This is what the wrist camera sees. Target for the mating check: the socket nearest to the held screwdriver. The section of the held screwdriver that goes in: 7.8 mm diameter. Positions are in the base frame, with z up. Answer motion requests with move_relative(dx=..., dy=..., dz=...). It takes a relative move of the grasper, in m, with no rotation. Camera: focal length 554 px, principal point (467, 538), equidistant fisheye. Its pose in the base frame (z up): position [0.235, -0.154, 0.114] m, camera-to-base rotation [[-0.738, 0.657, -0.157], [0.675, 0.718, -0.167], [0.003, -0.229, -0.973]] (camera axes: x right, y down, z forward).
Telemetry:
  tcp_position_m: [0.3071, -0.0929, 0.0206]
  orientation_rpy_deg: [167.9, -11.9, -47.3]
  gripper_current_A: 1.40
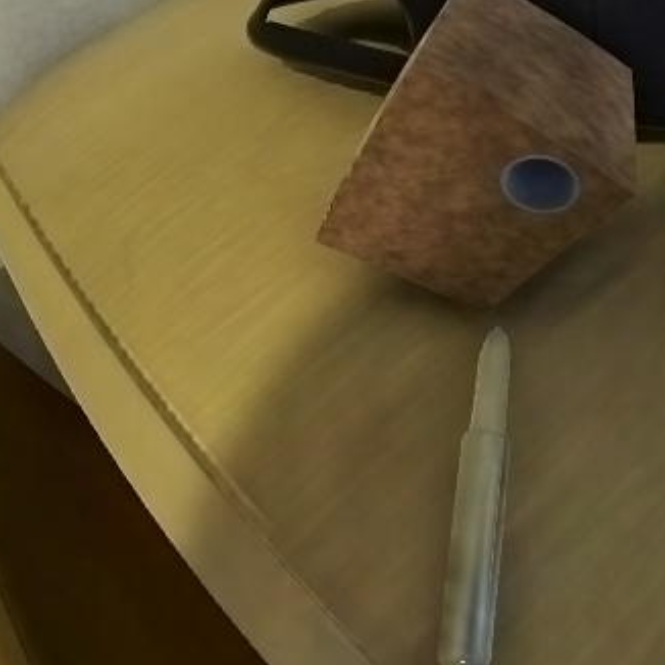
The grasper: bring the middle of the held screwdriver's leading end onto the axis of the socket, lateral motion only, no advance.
move_relative(dx=-0.0022, dy=0.0028, dz=0.0097)
